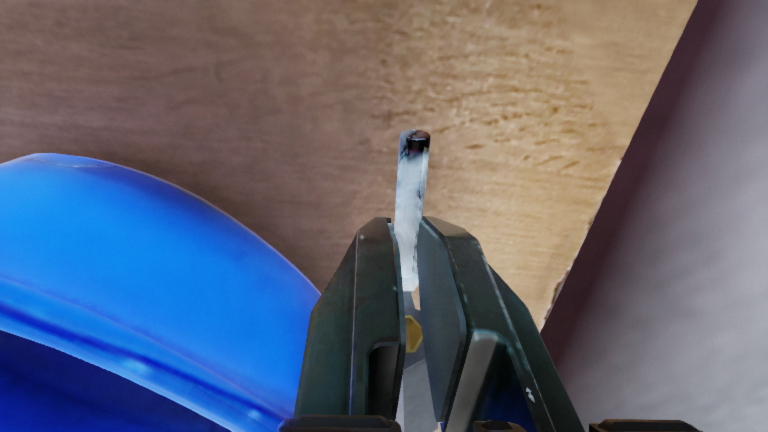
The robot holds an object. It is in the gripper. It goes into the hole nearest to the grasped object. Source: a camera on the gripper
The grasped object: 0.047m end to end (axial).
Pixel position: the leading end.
(403, 280)

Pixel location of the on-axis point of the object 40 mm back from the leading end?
(413, 159)

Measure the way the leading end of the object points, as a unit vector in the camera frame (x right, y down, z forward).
[-0.04, 0.85, 0.53]

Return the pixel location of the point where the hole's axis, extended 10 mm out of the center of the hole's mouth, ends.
(399, 311)

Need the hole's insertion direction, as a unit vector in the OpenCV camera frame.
[0.04, 0.86, 0.51]

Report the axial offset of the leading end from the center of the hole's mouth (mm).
22.5 mm

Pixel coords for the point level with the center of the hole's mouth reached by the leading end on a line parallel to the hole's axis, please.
(404, 332)

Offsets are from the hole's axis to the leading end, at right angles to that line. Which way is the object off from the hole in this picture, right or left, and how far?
Right, 1.6 mm

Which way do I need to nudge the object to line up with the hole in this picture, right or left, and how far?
Left, 1.6 mm

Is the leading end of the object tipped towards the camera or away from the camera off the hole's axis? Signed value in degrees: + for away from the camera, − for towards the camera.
1

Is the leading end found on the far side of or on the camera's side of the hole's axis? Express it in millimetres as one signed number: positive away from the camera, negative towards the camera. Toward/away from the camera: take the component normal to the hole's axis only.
0.4

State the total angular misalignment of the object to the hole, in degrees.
5°
